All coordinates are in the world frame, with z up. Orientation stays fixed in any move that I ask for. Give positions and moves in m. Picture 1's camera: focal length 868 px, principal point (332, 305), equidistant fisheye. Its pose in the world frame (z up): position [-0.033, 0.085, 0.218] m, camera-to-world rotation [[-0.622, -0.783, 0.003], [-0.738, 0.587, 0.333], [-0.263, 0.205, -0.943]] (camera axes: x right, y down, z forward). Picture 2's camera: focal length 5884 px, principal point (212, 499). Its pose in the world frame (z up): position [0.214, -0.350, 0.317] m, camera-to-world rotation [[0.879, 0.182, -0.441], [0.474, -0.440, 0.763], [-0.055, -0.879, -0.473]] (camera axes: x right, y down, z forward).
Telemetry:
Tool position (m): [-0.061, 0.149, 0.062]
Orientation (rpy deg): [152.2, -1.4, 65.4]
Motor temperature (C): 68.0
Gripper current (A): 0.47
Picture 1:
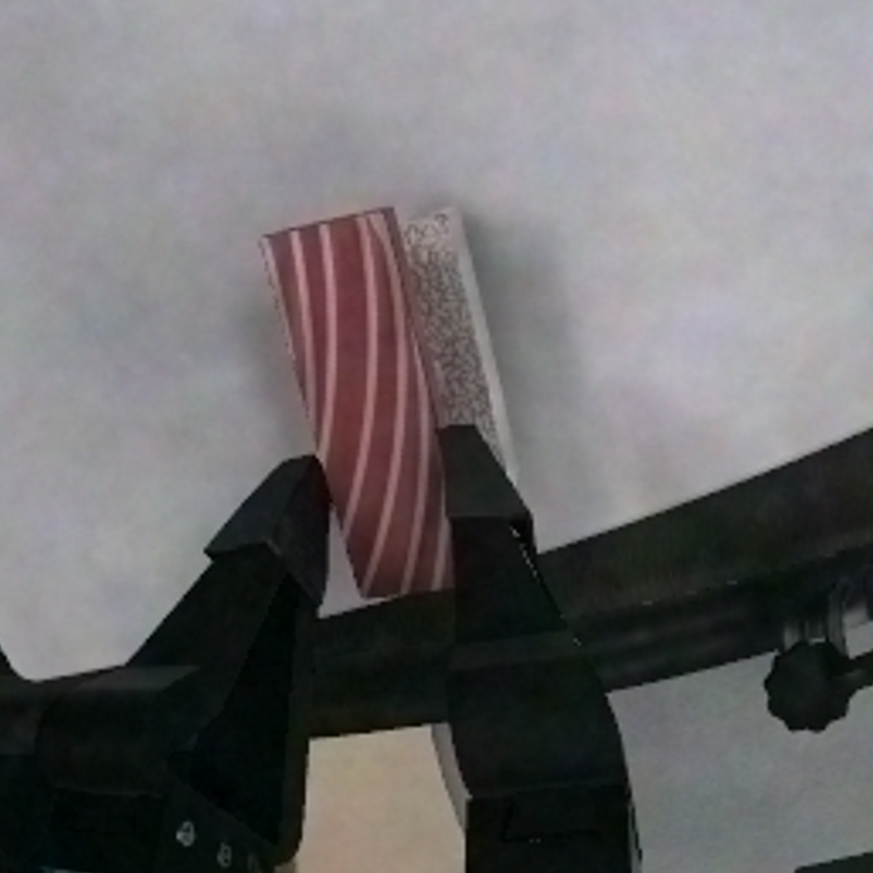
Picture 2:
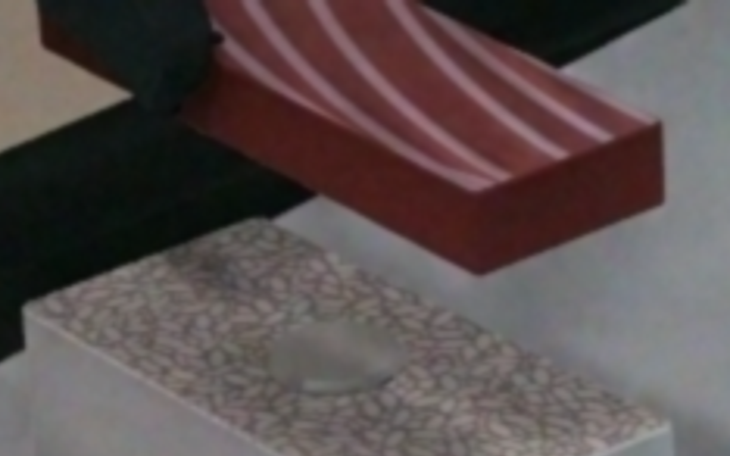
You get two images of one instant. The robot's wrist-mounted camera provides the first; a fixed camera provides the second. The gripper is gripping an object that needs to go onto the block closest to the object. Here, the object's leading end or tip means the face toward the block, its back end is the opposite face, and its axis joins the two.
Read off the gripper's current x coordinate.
-0.061 m

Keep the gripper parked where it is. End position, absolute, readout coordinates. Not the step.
[-0.061, 0.149, 0.062]
